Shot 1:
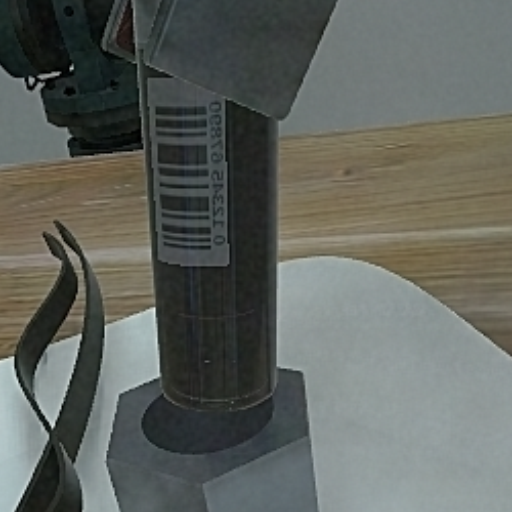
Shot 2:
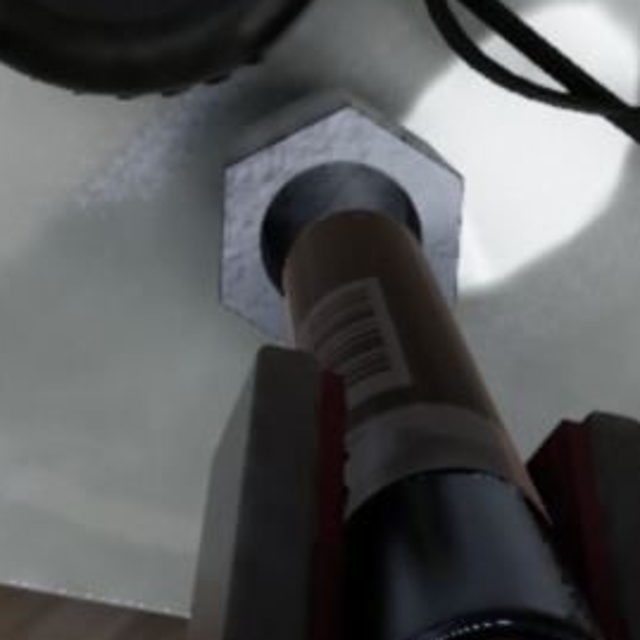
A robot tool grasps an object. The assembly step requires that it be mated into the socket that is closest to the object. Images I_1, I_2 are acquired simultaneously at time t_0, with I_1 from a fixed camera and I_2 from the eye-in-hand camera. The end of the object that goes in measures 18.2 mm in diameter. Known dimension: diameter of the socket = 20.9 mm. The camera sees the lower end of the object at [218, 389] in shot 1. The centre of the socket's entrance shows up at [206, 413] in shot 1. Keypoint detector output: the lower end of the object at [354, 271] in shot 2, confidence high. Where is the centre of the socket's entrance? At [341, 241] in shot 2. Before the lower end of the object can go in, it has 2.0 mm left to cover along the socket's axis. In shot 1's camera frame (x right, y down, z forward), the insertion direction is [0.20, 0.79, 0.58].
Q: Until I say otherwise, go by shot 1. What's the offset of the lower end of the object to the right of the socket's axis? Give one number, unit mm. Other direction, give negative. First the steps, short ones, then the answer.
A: Leading end at [218, 389], socket at [206, 413]
Gap along the axis ≈ 2.0 mm
Pushed straight in, it lands at [220, 400]
Its miss has a component of 16.0 px to the right
Scale that way ≈ 6.36 px/mm
Offset = 16.0 / 6.36 = 2.5 mm
Answer: 2.5

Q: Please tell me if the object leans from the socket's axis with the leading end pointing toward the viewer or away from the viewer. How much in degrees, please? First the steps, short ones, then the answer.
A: If it were straight, the object would be seen about 57° from end-on
It's seen about 65° from end-on
Its back end leans 65 - 57 = 8° away from the viewer, so its leading end points toward the viewer
Answer: 8° toward

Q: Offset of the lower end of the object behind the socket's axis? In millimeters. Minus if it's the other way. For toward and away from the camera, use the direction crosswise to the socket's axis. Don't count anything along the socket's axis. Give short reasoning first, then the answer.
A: Shot 1: leading end at [218, 389], socket at [206, 413]
Shot 2: leading end at [354, 271], socket at [341, 241]
Let g be the gap along the axis, d the offset away from shot 1's camera, and s the offset to the right in shot 1
s ≈ 2.5 mm
In shot 1 it looks 3.2 mm out along the axis: 0.83 g + 0.56 d - 0.01 s = 3.2
In shot 2 it looks 0.5 mm across the axis (right is positive): 0.76 d - 0.65 s = 0.5
Solving: g = 2.0 mm, d = 2.8 mm
Answer: 2.8

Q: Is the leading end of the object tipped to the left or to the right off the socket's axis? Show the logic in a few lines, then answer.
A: Leading end at [218, 389]
30 mm back along its center line: [212, 196]
If it were straight, that would be at [185, 208]
The difference has a component of 29.2 px to the right
At about 7.23 px/mm, that's 29.2 / 7.23 = 4.0 mm
Its back end leans asin(4.0 / 30) = 8° that way, so its leading end points to the left
Answer: Left
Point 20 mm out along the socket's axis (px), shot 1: [184, 299]
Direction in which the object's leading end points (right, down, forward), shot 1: [0.07, 0.87, 0.48]
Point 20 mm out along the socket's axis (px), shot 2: [351, 278]
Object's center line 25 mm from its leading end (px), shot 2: [381, 363]
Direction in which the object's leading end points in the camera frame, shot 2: [-0.10, -0.33, 0.94]
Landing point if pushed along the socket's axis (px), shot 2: [352, 267]

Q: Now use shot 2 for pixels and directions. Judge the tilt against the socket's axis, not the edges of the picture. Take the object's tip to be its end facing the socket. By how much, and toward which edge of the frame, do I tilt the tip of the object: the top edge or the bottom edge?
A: 10° toward the bottom edge

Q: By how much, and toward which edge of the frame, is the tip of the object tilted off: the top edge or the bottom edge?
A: 10° toward the top edge
